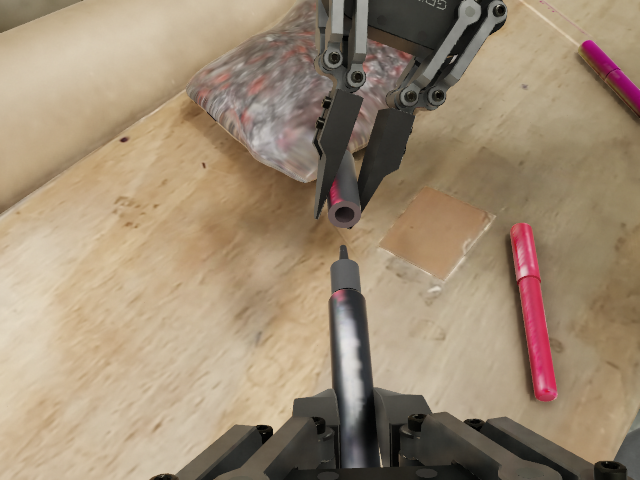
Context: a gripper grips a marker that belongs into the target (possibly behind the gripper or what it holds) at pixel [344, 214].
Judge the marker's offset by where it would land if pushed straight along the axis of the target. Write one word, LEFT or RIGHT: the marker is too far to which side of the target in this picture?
LEFT
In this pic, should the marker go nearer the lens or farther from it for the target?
Farther
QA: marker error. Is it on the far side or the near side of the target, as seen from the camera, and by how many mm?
Near side, 7.1 mm
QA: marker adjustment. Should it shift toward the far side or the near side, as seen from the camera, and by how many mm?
Far side, 7.1 mm
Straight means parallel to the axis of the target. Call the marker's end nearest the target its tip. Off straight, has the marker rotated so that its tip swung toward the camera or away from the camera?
Toward the camera
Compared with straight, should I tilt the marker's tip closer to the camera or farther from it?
Farther from the camera.
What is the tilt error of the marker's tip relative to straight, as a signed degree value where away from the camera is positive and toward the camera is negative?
-7°
